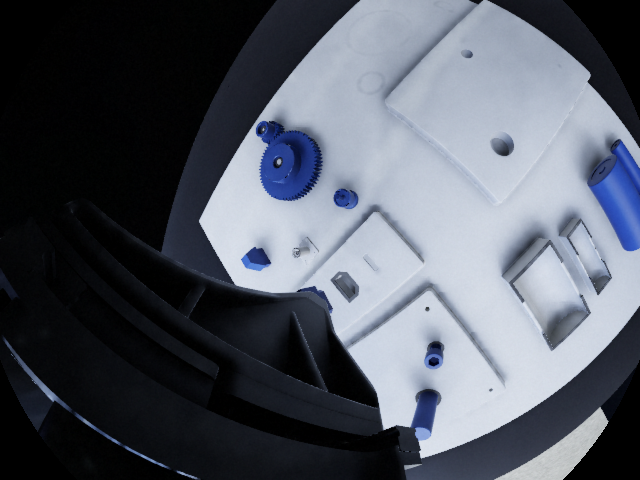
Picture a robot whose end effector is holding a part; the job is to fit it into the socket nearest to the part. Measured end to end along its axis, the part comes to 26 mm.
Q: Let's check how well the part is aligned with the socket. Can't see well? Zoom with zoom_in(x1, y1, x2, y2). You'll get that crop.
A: zoom_in(300, 260, 400, 360)
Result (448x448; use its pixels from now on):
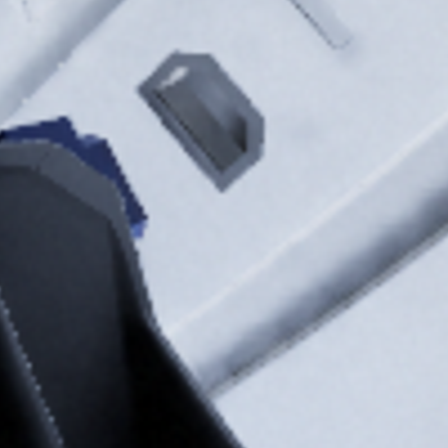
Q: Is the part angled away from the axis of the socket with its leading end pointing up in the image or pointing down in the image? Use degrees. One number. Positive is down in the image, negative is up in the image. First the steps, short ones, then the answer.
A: Leading end at (105, 191)
10 mm back along its center line: (70, 204)
If it were straight, that would be at (69, 213)
The difference has a component of 9.2 px up in the image
At about 7.0 px/mm, that's 9.2 / 7.0 = 1.3 mm
Its back end leans asin(1.3 / 10) = 7° that way, so its leading end points down in the image
Answer: +7
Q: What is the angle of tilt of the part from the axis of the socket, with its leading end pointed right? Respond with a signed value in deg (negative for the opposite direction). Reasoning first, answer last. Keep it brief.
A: Leading end at (105, 191)
10 mm back along its center line: (70, 204)
If it were straight, that would be at (69, 213)
The difference has a component of 1.6 px right
At about 6.68 px/mm, that's 1.6 / 6.68 = 0.2 mm
Its back end leans asin(0.2 / 10) = 1° that way, so its leading end points left
Answer: -1
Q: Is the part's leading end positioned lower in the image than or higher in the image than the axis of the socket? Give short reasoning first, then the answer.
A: Leading end at (105, 191), socket at (205, 115)
Gap along the axis ≈ 35.6 mm
Pushed straight in, it lands at (206, 128)
Its miss has a component of 12.8 px down in the image
Scale that way ≈ 5.66 px/mm
Offset = 12.8 / 5.66 = 2.3 mm
Answer: Lower
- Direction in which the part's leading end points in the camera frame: [0.47, 0.06, 0.88]
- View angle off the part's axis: 29°
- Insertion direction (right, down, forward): [0.49, -0.07, 0.87]
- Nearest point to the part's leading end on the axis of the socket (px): (103, 175)
